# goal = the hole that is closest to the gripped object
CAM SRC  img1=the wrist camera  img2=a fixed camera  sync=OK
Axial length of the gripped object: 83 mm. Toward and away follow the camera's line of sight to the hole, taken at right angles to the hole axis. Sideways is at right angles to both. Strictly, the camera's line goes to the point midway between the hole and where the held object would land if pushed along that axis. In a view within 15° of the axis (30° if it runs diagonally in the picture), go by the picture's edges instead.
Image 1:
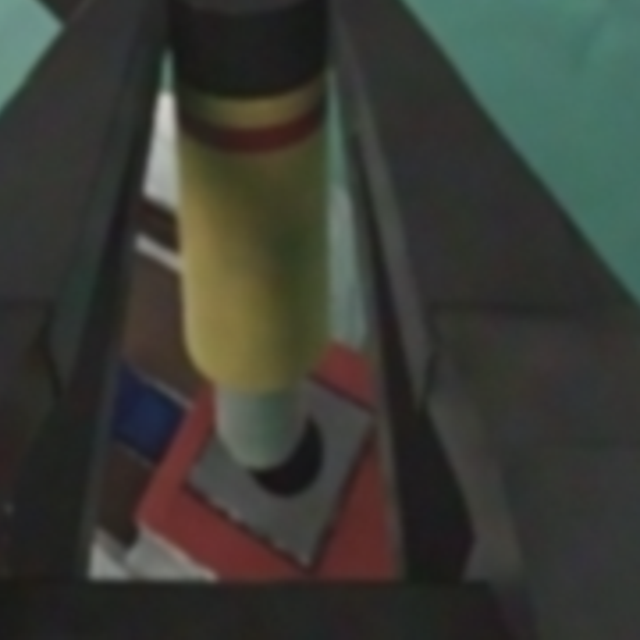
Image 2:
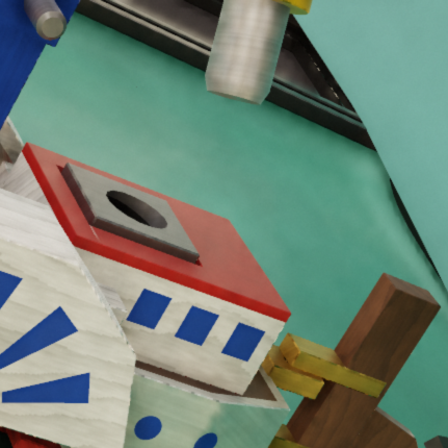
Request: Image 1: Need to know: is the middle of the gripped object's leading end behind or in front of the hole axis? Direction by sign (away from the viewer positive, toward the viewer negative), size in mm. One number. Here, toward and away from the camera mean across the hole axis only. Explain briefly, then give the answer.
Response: Image 1: leading end at [261, 433], hole at [285, 450]
Image 2: leading end at [233, 97], hole at [136, 209]
Let g be the gap along the axis, d the offset away from image 1's camera, and s the offset to the right in image 1
s ≈ -2.6 mm
In image 1 it looks 3.5 mm out along the axis: 0.3 g + 0.95 d + 0.02 s = 3.5
In image 2 it looks 30.3 mm out along the axis: 0.96 g + 0.05 d + 0.29 s = 30.3
Solving: g = 32.7 mm, d = -6.6 mm
So: -6.6

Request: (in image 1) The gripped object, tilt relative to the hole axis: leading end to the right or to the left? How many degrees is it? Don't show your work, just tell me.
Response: 15 degrees left

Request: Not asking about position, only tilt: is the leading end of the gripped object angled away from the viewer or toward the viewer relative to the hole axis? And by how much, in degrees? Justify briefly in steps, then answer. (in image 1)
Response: Leading end at [261, 433]
50 mm back along its center line: [253, 173]
If it were straight, that would be at [206, 301]
The difference has a component of 106.9 px away from the viewer
At about 7.03 px/mm, that's 106.9 / 7.03 = 15.2 mm
Its tail end leans asin(15.2 / 50) = 18° that way, so its leading end points toward the viewer
So: 18 degrees toward

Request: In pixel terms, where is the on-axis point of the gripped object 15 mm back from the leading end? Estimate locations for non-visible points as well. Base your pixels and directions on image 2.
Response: [251, 28]

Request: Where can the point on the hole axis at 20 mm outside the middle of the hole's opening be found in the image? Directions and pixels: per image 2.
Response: [181, 131]

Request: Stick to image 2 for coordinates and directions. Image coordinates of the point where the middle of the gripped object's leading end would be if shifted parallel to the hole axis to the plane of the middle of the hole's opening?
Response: [159, 227]

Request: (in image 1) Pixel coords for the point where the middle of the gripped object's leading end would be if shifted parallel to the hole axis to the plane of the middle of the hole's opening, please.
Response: [287, 494]

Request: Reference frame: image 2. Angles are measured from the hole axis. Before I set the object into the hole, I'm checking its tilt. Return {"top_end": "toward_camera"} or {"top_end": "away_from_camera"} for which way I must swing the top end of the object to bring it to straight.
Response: {"top_end": "toward_camera"}
